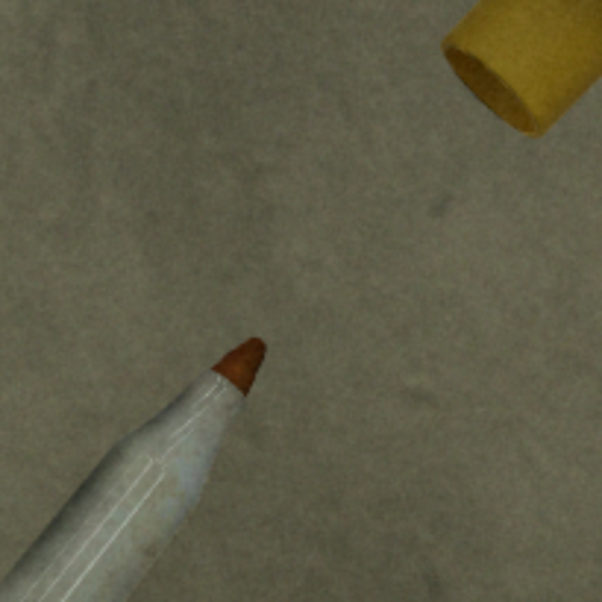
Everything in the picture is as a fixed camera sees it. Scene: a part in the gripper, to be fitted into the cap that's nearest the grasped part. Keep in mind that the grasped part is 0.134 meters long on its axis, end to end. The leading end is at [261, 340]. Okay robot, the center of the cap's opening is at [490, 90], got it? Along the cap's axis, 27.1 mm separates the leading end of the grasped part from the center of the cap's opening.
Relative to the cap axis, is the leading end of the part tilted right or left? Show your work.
Leading end at [261, 340]
20 mm back along its center line: [102, 542]
If it were straight, that would be at [81, 528]
The difference has a component of 24.6 px right
At about 13.19 px/mm, that's 24.6 / 13.19 = 1.9 mm
Its rear end leans asin(1.9 / 20) = 5° that way, so its leading end points left
Answer: Left
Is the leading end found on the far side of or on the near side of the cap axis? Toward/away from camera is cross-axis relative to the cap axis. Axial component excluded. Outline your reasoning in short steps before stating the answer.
Leading end at [261, 340], cap at [490, 90]
Gap along the axis ≈ 27.1 mm
Pushed straight in, it lands at [501, 90]
Its miss has a component of 7.3 px to the near side
Scale that way ≈ 2.78 px/mm
Offset = 7.3 / 2.78 = 2.6 mm
Answer: Near side
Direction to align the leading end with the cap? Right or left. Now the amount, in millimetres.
Left, 0.6 mm
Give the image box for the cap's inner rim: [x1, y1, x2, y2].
[446, 47, 535, 132]
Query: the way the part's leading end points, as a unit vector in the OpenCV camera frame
[0.60, -0.75, 0.27]
